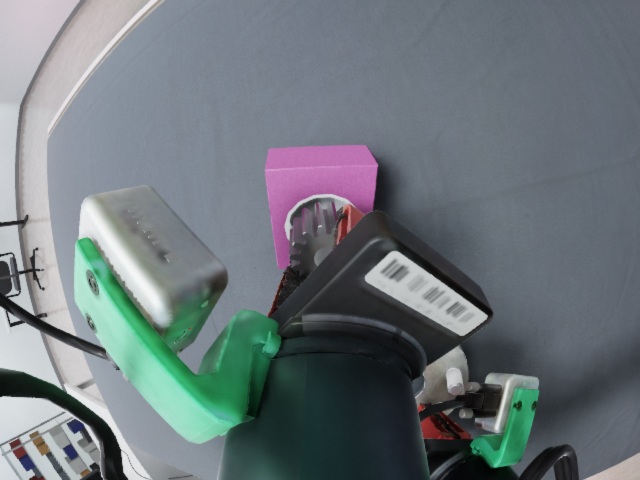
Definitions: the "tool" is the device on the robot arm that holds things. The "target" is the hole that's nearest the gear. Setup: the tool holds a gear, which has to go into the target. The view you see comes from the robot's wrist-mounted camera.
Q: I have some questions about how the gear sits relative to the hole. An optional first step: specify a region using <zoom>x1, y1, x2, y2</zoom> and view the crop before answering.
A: <zoom>270, 170, 400, 300</zoom>
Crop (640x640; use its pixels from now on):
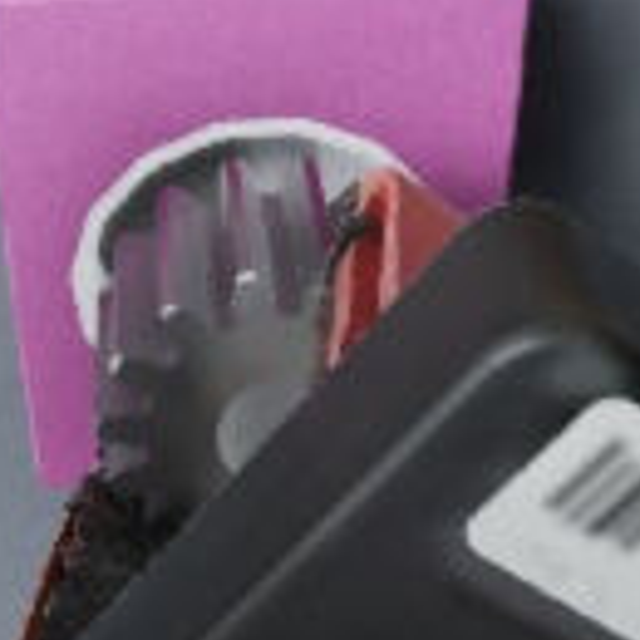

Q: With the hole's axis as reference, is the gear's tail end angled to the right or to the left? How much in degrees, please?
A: 1° left

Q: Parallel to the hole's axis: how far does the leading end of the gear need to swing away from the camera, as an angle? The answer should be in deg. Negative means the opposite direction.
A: -4

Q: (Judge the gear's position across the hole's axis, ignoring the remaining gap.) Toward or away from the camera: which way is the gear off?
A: Toward the camera

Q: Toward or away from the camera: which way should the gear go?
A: Away from the camera

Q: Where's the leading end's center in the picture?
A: [270, 303]

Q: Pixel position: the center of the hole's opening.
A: [261, 280]

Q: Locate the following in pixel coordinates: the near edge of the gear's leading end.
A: [246, 153]

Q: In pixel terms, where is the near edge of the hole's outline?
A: [238, 135]

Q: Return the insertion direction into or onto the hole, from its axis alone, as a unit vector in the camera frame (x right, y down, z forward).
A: [-0.09, -0.64, 0.76]

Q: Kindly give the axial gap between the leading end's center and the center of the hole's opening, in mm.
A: 12.5

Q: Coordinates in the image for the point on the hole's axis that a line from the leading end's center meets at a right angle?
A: [271, 341]

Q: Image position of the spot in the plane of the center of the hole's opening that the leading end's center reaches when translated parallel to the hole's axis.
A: [260, 244]
